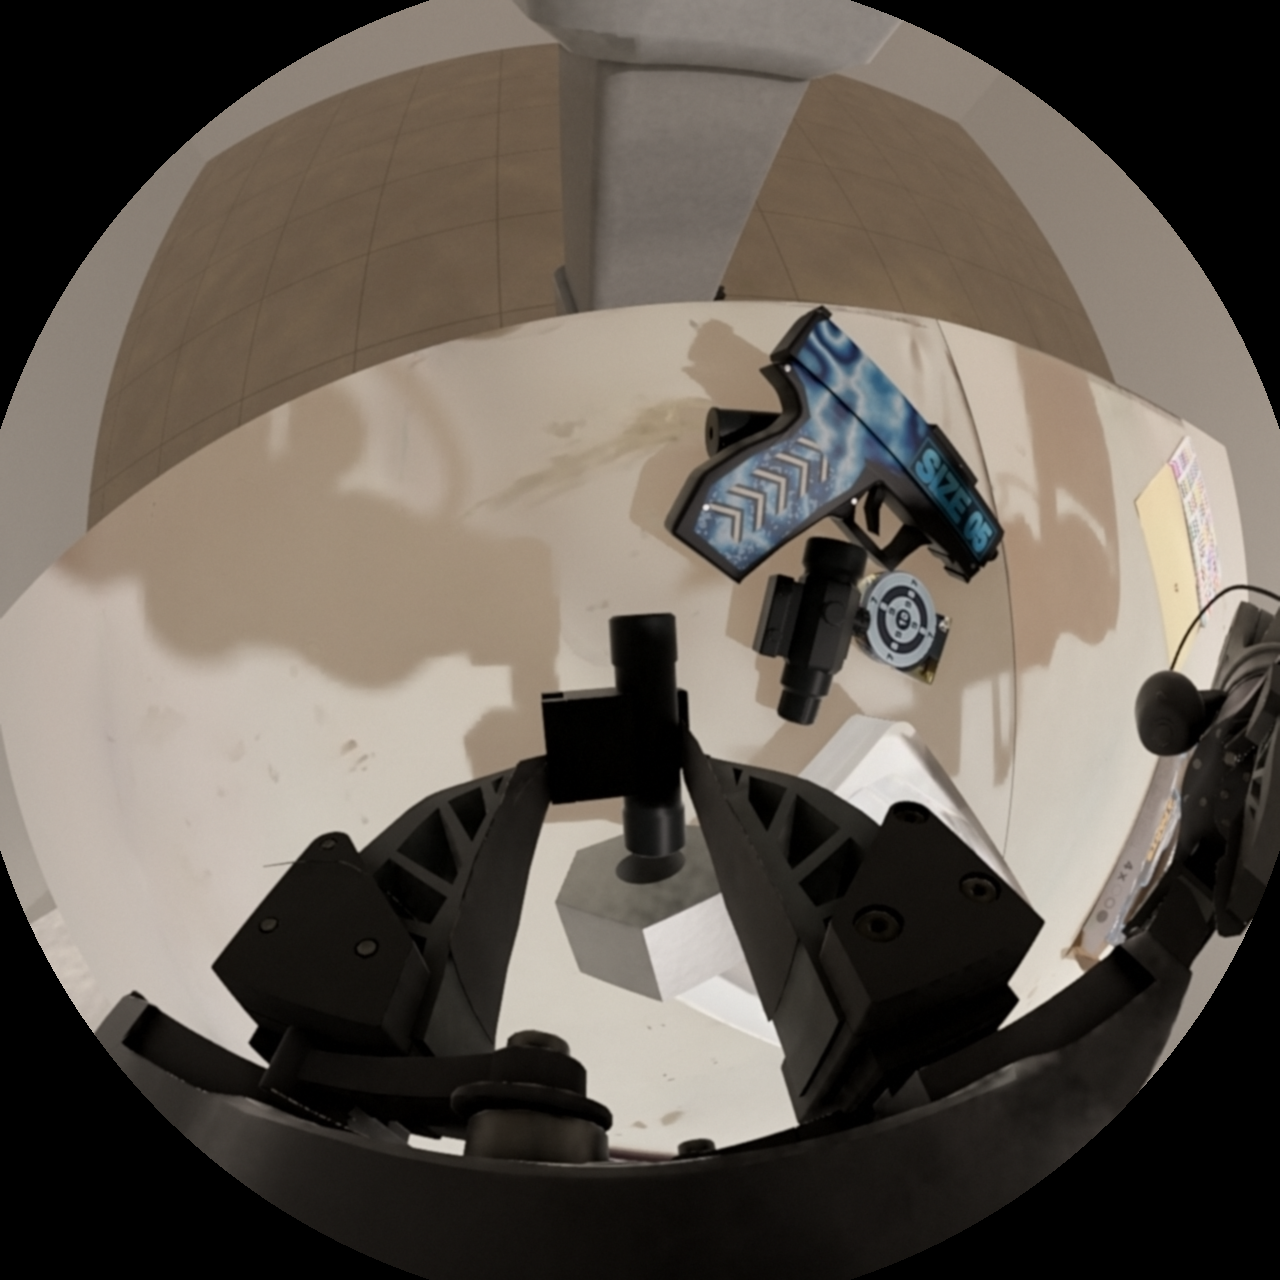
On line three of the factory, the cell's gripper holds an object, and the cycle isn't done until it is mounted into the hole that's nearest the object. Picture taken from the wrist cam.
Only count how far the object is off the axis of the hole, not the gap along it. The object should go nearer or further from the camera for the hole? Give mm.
Further, 5.2 mm.
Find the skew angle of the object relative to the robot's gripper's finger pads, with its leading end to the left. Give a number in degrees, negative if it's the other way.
-0.5
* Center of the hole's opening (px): (650, 864)
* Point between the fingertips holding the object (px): (617, 748)
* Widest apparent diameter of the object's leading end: 62 px
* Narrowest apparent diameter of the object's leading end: 28 px
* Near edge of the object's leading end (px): (659, 859)
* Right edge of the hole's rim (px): (685, 856)
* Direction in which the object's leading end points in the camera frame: [0.06, 1.00, 0.04]
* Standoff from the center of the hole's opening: 9.2 mm
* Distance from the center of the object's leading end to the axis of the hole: 5.8 mm
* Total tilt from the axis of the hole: 7.9 deg
